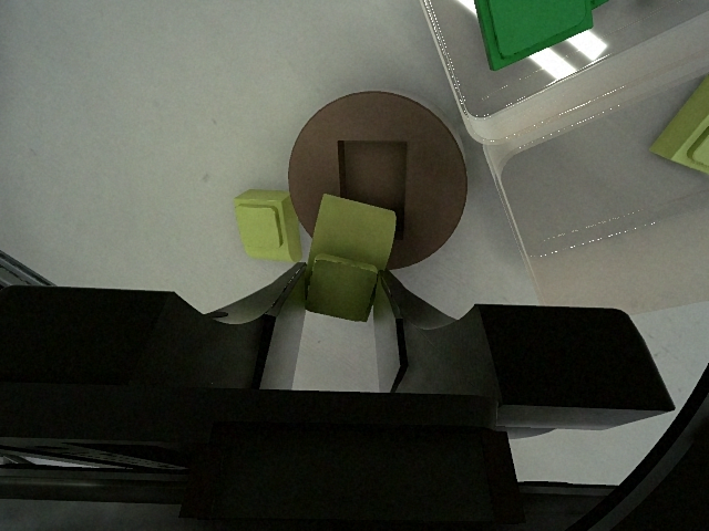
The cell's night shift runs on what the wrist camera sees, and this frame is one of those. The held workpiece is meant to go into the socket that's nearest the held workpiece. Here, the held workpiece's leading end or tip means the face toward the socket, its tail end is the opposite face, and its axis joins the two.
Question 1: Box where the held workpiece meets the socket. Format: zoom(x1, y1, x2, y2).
zoom(230, 90, 490, 350)
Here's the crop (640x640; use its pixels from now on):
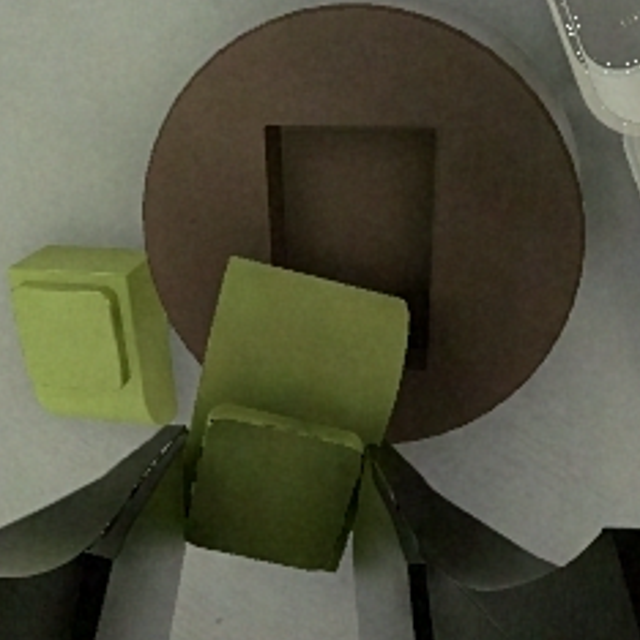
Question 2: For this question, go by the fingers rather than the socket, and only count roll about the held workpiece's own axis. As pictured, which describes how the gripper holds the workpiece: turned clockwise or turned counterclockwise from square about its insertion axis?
It's held turned clockwise from square.
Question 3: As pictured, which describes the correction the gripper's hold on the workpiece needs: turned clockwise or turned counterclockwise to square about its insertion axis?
It needs to be turned counterclockwise.
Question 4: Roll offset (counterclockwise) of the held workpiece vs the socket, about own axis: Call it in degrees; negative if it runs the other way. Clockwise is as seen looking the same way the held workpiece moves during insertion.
-16
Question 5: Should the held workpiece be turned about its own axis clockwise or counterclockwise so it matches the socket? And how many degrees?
16° counterclockwise
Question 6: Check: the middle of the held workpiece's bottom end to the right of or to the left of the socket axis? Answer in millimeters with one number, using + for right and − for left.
-6
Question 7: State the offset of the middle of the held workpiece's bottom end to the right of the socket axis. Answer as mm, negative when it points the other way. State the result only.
-6
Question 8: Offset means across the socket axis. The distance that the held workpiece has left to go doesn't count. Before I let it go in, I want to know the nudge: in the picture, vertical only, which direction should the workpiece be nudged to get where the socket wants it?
Up
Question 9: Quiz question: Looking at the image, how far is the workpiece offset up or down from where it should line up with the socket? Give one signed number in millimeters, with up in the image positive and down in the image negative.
-20 mm
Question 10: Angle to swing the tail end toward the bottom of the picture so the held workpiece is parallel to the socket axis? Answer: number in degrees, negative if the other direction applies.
3
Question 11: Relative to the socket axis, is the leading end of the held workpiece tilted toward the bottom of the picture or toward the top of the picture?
down
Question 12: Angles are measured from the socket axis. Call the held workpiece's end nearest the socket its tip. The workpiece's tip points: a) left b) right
a
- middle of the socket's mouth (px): (349, 253)
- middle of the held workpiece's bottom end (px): (286, 396)
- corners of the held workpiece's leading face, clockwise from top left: (230, 254), (406, 299), (334, 518), (180, 483)
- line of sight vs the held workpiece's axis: 25°
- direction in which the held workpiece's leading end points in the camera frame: [0.01, -0.46, 0.89]
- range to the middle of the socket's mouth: 17.1 cm
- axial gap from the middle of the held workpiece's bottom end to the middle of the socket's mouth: 25 mm
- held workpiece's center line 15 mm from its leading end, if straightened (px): (263, 436)
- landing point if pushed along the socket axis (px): (318, 344)
